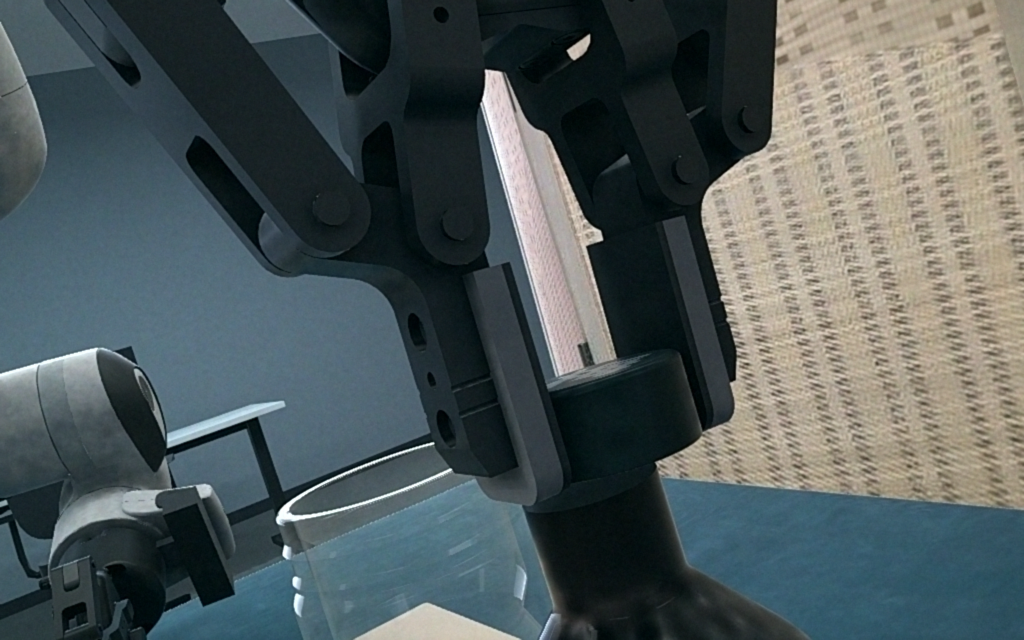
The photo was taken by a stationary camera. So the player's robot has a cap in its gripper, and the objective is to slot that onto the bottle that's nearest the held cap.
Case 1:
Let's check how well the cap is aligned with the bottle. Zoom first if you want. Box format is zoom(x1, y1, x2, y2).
zoom(480, 320, 800, 640)
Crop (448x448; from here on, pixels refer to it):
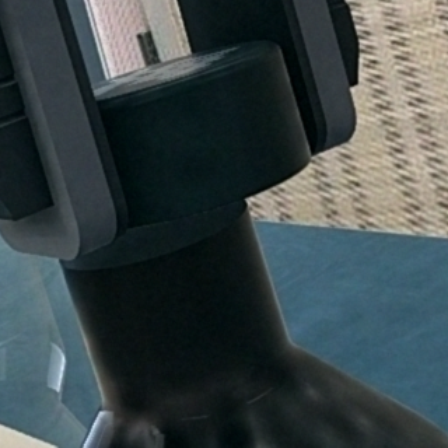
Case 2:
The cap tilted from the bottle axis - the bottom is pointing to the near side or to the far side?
near side
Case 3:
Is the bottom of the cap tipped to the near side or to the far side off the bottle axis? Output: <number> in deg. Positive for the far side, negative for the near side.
-2
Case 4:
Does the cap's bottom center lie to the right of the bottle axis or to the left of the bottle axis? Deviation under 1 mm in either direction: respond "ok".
right
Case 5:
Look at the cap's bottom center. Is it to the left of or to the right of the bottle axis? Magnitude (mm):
right, 6.3 mm
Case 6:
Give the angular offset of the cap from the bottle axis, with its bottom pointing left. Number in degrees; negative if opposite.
1
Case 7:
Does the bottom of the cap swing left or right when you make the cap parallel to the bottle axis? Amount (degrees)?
right, 1°
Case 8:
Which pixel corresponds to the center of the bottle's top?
(152, 230)
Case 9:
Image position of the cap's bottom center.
(193, 189)
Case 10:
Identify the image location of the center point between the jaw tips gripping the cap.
(167, 141)
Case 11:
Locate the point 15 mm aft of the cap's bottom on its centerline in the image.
(158, 72)
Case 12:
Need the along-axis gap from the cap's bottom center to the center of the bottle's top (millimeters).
3.1 mm
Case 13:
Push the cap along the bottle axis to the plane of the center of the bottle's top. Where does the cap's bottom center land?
(200, 213)
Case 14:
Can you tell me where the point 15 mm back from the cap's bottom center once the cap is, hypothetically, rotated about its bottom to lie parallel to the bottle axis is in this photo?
(156, 73)
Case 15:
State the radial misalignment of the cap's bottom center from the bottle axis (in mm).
6.4 mm
